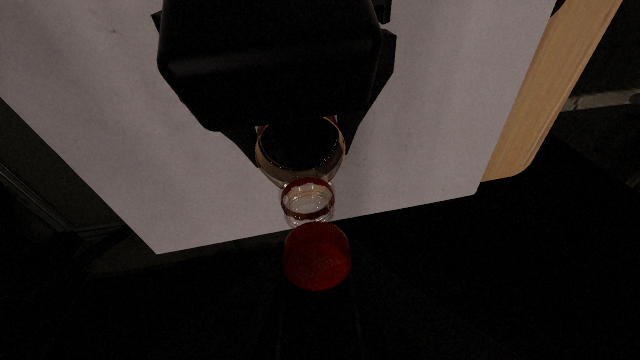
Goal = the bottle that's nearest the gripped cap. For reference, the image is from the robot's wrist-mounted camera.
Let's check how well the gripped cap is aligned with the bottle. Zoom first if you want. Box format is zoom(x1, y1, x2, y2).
zoom(230, 150, 360, 280)
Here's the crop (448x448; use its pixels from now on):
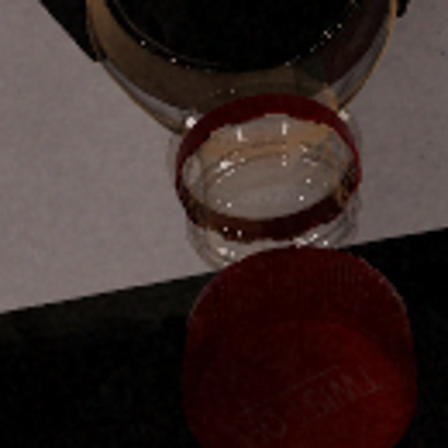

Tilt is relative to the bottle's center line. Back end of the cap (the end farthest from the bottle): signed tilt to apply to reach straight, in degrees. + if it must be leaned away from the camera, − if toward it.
17°

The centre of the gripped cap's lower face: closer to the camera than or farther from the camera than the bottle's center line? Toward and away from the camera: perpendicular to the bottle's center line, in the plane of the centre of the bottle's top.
Closer

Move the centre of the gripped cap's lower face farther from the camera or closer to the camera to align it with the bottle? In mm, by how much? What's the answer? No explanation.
Farther, 1.8 mm

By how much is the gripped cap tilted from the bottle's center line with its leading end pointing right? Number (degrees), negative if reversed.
+4

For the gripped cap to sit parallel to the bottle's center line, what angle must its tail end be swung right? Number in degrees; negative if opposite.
+4

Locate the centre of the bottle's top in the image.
[277, 235]

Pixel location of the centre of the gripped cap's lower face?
[298, 336]

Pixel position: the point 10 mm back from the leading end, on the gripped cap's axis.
[300, 389]

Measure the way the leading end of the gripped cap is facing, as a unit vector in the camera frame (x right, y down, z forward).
[-0.04, -0.41, 0.91]

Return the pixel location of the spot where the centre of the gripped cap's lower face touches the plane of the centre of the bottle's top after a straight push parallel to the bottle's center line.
[281, 227]
